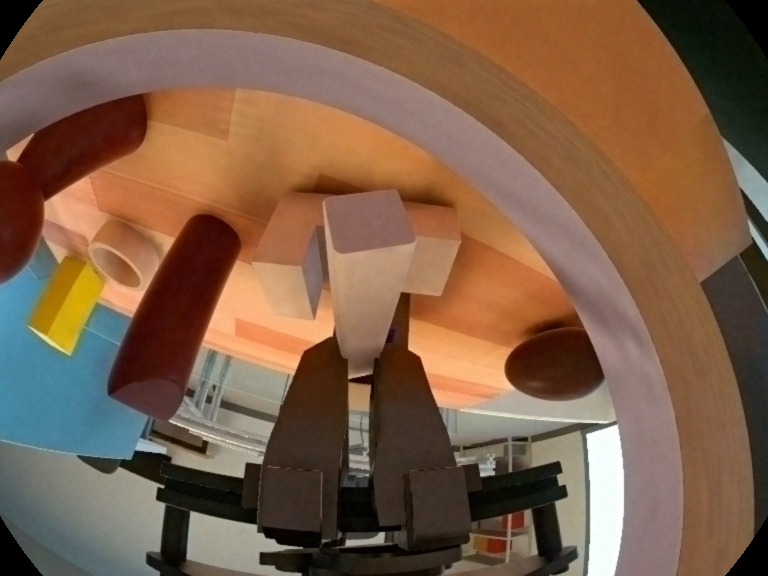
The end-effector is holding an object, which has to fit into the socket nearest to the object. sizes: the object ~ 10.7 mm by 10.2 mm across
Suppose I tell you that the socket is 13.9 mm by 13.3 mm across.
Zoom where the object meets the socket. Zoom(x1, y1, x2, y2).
zoom(260, 240, 450, 430)
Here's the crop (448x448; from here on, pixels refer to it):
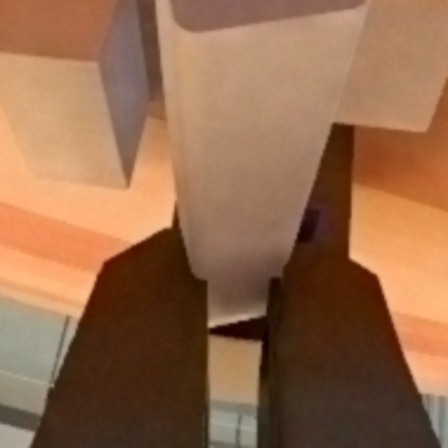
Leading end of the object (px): (228, 287)
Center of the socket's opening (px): (273, 243)
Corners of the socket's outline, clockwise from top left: (232, 198), (321, 210), (316, 290), (220, 278)
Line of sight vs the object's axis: 15°
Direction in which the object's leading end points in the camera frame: [-0.10, 0.48, 0.87]
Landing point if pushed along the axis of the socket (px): (228, 295)
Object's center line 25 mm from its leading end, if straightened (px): (237, 203)
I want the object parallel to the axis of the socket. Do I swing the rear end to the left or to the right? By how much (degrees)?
0°
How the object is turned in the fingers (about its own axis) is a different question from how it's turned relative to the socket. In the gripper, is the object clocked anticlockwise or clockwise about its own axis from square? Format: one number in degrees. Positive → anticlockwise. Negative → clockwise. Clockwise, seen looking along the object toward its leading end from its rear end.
14
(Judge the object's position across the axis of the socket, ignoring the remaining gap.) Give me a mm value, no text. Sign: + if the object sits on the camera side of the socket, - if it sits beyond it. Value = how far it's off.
9.3
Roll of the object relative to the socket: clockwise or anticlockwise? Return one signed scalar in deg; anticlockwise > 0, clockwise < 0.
20
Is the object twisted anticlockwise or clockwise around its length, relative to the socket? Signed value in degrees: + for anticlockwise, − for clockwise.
20
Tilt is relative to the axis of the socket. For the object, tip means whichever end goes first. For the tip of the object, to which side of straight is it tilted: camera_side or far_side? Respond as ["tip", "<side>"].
["tip", "far_side"]
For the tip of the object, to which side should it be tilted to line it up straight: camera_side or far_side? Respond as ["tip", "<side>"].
["tip", "camera_side"]
